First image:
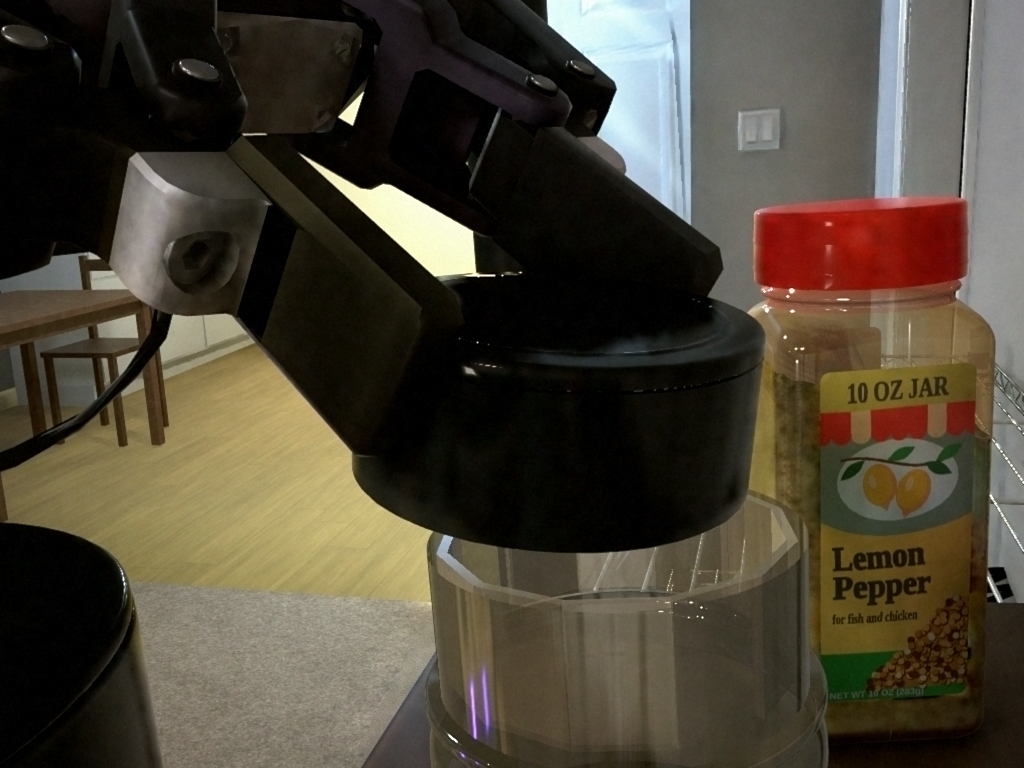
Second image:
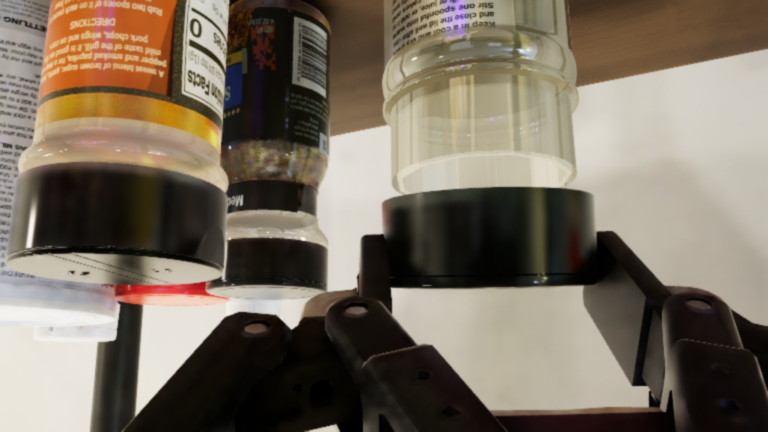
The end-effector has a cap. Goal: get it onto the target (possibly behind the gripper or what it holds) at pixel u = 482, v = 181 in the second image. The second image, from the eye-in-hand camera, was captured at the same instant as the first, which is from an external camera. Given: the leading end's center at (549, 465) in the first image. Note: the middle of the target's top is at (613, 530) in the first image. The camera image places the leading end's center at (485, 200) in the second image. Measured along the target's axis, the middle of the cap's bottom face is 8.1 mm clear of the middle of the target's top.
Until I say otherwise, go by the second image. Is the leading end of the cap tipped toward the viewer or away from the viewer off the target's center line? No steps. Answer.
Toward
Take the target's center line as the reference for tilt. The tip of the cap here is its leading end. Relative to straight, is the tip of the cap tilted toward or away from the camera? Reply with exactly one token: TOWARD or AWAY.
TOWARD
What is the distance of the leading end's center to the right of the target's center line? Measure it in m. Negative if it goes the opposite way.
+0.0006
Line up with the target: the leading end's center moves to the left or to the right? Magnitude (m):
Left, 0.0006 m
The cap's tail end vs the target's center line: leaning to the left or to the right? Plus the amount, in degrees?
Left, 1 deg
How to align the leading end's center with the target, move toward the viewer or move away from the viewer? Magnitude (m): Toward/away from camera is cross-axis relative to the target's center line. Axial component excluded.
Away, 0.0097 m
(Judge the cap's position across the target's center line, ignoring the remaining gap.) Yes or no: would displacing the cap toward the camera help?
No
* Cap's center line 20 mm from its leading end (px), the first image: (558, 325)
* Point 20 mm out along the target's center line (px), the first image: (605, 386)
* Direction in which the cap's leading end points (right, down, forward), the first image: [-0.05, 0.95, 0.30]
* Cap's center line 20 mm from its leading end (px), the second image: (487, 277)
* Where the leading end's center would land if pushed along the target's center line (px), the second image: (484, 171)
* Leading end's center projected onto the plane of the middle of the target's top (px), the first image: (552, 520)
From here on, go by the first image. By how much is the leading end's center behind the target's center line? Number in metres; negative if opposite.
+0.0051
